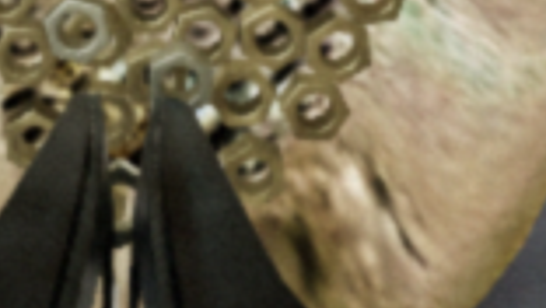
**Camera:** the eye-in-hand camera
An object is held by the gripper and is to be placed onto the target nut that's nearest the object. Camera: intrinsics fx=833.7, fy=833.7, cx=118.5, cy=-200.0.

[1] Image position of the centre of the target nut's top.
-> [103, 120]
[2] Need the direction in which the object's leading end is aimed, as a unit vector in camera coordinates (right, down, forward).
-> [0.01, 0.19, 0.98]
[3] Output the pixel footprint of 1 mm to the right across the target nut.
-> 7.6
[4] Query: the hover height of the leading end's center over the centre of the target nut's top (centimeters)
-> 1.12 cm
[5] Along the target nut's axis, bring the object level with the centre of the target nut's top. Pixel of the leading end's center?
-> [124, 149]
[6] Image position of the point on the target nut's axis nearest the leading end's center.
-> [97, 167]
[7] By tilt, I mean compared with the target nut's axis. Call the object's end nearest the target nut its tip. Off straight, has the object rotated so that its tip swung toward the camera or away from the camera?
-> Away from the camera
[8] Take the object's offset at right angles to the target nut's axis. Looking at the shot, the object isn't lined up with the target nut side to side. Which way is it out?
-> Right
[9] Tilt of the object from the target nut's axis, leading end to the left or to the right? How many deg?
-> 0 deg
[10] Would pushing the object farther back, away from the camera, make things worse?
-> Yes
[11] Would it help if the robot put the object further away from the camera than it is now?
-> No
